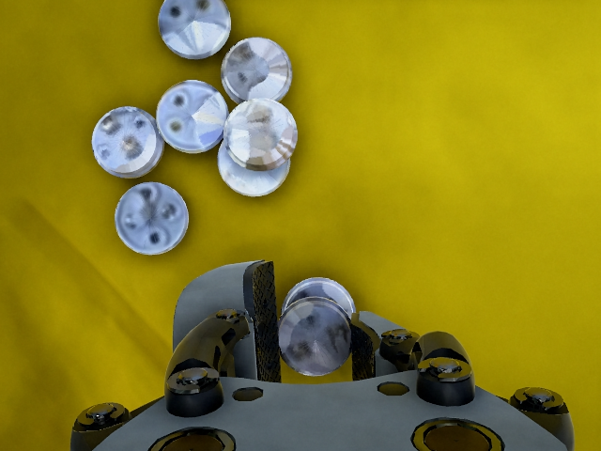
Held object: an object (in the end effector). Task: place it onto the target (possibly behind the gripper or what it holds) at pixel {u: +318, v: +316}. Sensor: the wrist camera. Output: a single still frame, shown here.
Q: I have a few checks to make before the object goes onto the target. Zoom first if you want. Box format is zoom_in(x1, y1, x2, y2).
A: zoom_in(250, 250, 410, 410)
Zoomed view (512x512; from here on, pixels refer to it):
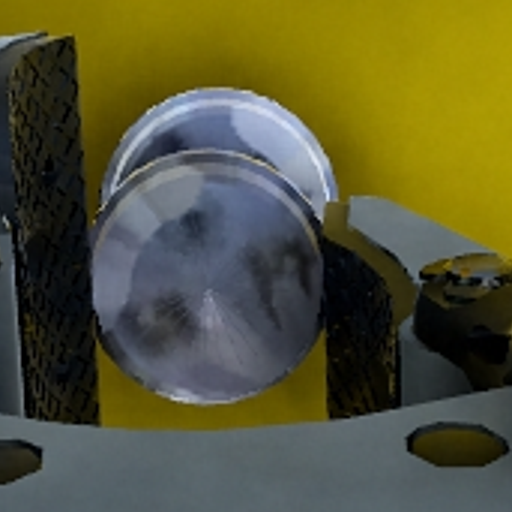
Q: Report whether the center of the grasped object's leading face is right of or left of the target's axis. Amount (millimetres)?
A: Left, 1 mm
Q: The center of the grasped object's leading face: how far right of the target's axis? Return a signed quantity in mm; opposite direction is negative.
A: -1
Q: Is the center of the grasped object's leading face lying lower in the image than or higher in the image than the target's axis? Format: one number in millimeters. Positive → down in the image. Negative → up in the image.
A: 5
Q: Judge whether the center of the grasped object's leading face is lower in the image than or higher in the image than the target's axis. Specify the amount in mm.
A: Lower, 5 mm
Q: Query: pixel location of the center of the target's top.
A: [220, 214]
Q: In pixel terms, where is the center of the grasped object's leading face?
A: [206, 272]
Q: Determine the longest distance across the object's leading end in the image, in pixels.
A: 249 px
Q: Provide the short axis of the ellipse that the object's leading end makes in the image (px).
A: 245 px
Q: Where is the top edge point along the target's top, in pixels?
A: [219, 103]
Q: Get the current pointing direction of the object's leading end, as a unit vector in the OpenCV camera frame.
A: [0.01, -0.04, 1.00]
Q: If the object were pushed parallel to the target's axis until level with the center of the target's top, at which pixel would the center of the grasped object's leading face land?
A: [206, 265]
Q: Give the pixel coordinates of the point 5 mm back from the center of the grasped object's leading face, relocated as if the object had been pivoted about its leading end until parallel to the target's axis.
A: [207, 280]
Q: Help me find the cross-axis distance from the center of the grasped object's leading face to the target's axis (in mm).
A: 6 mm
